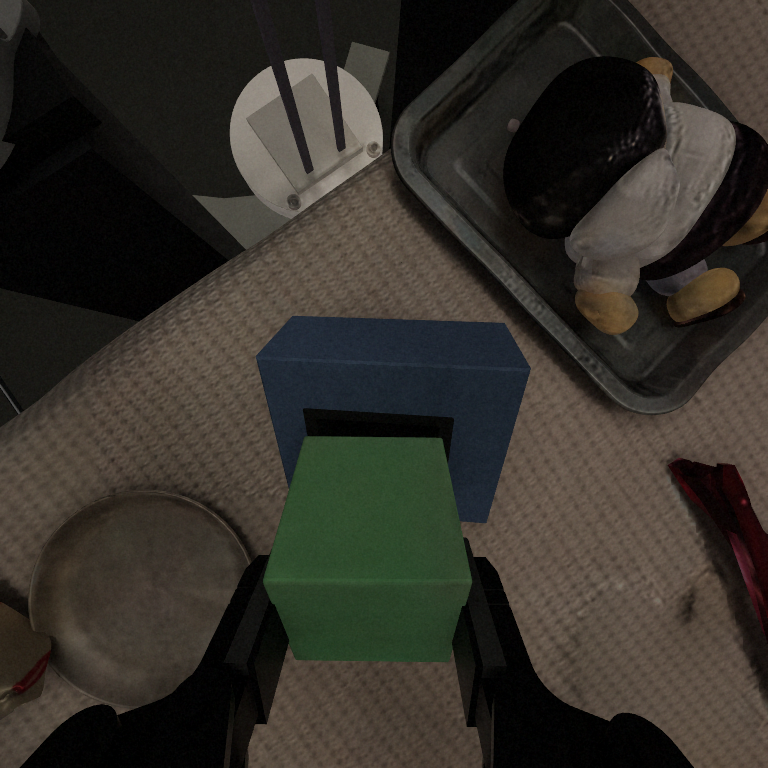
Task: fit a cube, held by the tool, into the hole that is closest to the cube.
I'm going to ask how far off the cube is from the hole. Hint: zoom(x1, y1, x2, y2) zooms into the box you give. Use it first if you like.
zoom(180, 338, 610, 768)
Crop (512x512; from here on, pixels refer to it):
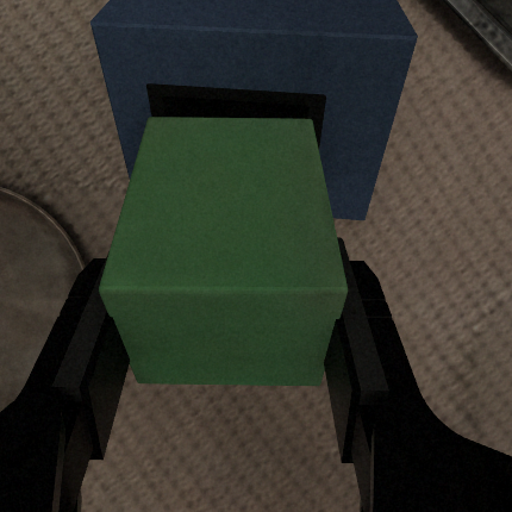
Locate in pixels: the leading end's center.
[232, 171]
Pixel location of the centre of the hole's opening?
[236, 152]
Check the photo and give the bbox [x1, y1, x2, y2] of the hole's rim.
[162, 96, 310, 200]
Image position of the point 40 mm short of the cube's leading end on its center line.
[226, 300]
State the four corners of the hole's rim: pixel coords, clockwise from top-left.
[162, 96], [310, 104], [298, 200], [176, 190]
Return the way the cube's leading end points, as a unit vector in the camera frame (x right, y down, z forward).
[0.02, -0.55, 0.84]
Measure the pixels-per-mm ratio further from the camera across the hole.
1.8
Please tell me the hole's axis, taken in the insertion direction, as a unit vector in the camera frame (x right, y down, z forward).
[0.09, -0.54, 0.83]
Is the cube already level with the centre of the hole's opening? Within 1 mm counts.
no
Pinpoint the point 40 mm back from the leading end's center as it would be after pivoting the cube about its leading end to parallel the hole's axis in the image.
[213, 299]
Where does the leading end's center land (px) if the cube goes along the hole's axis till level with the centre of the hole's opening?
[237, 139]
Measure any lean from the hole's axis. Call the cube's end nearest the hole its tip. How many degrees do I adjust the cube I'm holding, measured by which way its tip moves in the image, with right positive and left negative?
4°
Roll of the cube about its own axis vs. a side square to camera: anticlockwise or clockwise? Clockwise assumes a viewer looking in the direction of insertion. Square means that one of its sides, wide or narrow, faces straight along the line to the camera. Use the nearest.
anticlockwise
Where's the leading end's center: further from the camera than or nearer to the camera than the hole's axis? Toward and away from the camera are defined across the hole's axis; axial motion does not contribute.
nearer
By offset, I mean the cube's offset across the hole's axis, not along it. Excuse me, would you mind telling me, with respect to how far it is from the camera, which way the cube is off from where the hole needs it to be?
Too near the camera
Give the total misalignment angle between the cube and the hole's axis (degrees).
4 degrees
